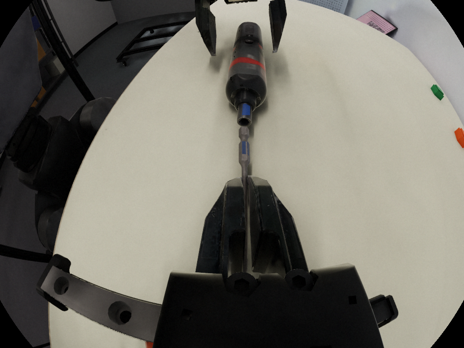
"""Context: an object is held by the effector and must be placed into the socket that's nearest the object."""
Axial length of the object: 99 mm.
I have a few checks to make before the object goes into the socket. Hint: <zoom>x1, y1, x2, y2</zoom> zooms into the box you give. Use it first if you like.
<zoom>180, 80, 280, 180</zoom>
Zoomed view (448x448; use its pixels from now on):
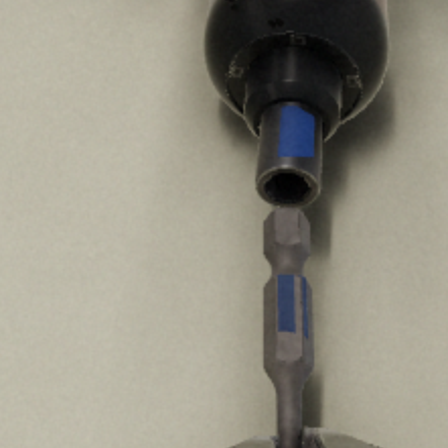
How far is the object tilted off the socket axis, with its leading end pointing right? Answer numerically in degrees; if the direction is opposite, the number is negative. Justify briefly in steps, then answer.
Leading end at [286, 217]
30 mm back along its center line: [289, 399]
If it were straight, that would be at [274, 393]
The difference has a component of 15.5 px right
At about 7.45 px/mm, that's 15.5 / 7.45 = 2.1 mm
Its rear end leans asin(2.1 / 30) = 4° that way, so its leading end points left
Final answer: -4
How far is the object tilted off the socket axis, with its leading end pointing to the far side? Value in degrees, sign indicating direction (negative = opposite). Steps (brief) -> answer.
If it were straight, the object would be seen about 51° from end-on
It's seen about 54° from end-on
Its rear end leans 54 - 51 = 3° to the far side, so its leading end points to the near side
Final answer: -3
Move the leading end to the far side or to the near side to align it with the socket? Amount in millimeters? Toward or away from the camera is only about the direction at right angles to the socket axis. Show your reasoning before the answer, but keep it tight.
Leading end at [286, 217], socket at [287, 188]
Gap along the axis ≈ 6.3 mm
Pushed straight in, it lands at [288, 186]
Its miss has a component of 2.6 px to the near side
Scale that way ≈ 4.17 px/mm
Offset = 2.6 / 4.17 = 0.6 mm
Final answer: far side, 0.6 mm
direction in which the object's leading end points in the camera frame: [0.02, -0.93, 0.37]
